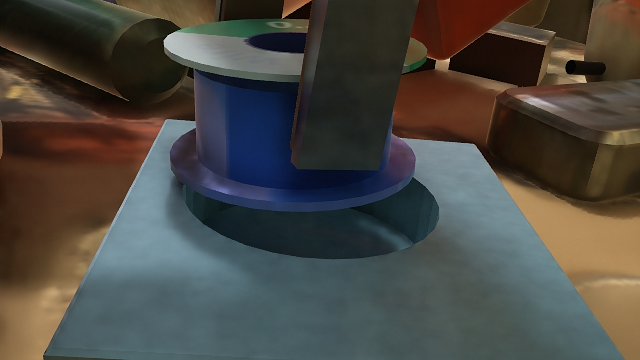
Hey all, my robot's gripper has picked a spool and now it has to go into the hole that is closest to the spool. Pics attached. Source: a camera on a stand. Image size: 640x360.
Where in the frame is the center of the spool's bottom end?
[293, 158]
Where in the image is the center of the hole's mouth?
[312, 192]
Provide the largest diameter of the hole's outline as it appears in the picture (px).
258 px
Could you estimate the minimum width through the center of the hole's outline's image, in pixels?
110 px
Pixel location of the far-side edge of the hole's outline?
[315, 146]
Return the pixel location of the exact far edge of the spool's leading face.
[299, 120]
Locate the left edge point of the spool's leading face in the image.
[172, 153]
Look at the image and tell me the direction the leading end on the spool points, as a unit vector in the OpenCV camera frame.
[-0.04, 0.92, 0.40]
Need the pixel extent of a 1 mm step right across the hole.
4.3
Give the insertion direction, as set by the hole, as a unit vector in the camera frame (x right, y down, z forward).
[-0.10, 0.91, 0.40]
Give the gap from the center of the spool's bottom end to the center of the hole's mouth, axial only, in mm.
6.1 mm
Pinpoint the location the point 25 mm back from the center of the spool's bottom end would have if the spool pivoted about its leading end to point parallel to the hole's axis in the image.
[303, 52]
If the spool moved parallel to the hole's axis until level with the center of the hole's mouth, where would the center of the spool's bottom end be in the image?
[291, 181]
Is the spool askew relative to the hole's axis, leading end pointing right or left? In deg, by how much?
Right, 3.5°
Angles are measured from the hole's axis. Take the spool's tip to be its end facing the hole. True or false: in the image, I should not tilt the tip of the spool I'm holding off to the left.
False
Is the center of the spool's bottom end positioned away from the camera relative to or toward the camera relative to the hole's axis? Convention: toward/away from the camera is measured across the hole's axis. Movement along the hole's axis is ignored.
Away
